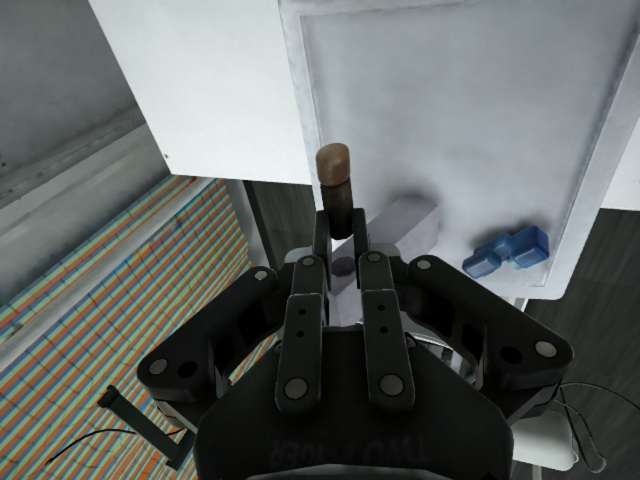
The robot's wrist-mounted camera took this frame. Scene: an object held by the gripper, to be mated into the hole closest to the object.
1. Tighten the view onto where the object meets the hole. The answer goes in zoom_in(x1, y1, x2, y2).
zoom_in(260, 100, 480, 320)
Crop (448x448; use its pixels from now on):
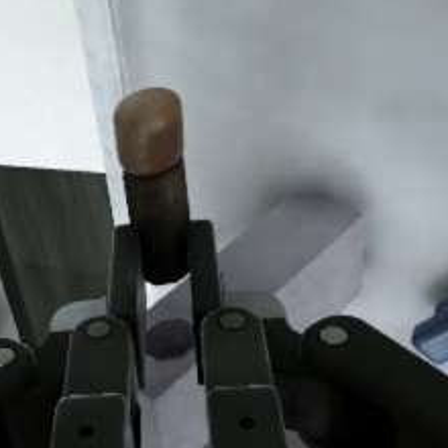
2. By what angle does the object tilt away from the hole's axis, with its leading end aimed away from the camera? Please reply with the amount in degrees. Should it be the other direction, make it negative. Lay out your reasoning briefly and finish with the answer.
If it were straight, the object would be seen about 52° from end-on
It's seen about 52° from end-on
Its rear end leans 52 - 52 = 0°
Answer: 0
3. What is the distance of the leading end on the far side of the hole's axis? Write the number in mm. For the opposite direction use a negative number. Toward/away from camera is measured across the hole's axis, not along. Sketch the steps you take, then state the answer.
Leading end at (167, 270), hole at (169, 338)
Gap along the axis ≈ 22.0 mm
Pushed straight in, it lands at (177, 333)
Its miss has a component of 4.3 px further from the camera
Scale that way ≈ 2.54 px/mm
Offset = 4.3 / 2.54 = 1.7 mm
Answer: 1.7
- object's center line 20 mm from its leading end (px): (157, 205)
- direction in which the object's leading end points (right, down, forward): [0.15, 0.76, 0.63]
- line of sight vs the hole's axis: 46 deg
